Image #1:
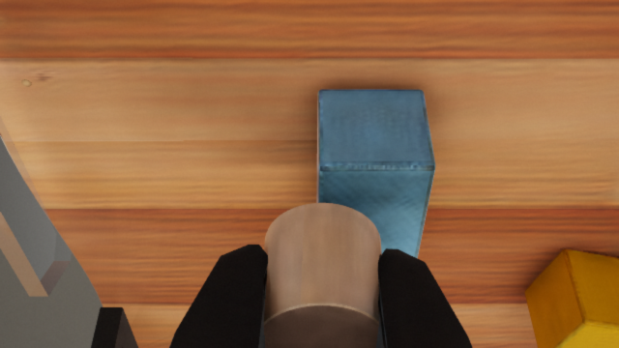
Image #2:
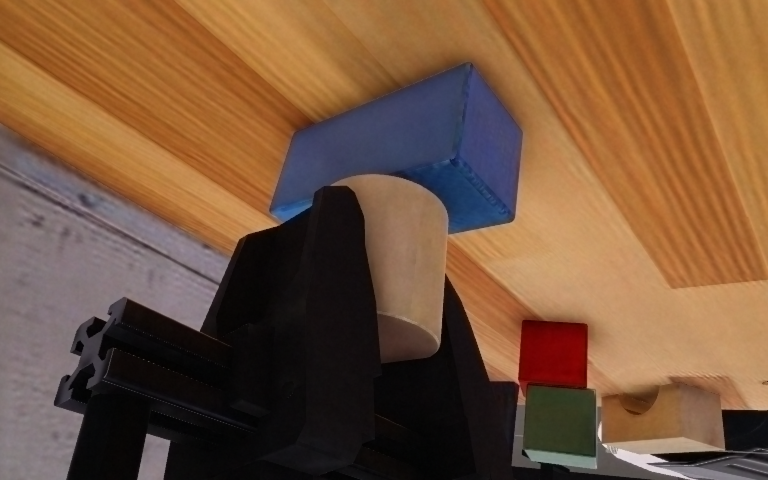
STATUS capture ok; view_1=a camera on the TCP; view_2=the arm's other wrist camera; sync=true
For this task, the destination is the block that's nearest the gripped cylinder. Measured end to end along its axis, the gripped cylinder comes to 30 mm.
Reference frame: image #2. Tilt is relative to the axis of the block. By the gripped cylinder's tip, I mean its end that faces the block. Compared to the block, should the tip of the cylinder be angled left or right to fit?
Right.
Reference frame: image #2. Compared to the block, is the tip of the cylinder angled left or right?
Left.
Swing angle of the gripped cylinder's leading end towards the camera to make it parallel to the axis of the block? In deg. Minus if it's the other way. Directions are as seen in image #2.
5
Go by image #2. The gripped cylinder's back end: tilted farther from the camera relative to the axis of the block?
No
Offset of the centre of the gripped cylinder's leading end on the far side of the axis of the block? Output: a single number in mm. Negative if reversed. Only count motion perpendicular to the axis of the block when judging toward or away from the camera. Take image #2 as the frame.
-17.9
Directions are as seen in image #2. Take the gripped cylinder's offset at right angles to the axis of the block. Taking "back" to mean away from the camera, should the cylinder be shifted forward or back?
back
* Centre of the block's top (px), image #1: (369, 241)
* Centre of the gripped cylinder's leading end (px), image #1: (322, 241)
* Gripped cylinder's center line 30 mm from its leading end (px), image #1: (321, 344)
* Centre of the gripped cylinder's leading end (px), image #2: (382, 214)
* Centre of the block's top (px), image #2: (383, 218)
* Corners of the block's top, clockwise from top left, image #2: (265, 213), (454, 158), (517, 224), (334, 259)
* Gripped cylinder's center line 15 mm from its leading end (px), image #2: (374, 273)
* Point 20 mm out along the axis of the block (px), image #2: (368, 289)
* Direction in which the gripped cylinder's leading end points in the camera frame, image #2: [0.12, -0.84, 0.53]
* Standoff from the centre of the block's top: 9.0 mm
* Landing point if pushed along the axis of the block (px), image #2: (389, 180)
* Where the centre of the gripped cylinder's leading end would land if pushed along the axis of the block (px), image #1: (322, 213)
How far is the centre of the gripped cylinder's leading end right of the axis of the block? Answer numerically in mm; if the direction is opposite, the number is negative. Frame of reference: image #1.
-12.3
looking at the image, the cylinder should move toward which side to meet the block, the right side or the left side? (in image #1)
the right side
